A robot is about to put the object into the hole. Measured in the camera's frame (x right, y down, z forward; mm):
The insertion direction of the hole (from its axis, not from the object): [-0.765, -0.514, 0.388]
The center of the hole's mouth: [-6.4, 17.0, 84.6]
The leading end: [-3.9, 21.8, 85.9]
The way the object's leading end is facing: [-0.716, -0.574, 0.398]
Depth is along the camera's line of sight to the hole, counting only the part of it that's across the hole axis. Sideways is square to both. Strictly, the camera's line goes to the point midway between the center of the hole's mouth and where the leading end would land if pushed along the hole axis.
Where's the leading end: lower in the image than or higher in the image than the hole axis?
lower
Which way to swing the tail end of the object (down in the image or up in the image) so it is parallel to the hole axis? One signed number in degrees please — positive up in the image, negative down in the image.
4.5
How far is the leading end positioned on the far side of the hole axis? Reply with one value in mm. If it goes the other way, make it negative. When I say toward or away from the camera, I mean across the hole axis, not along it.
3.6
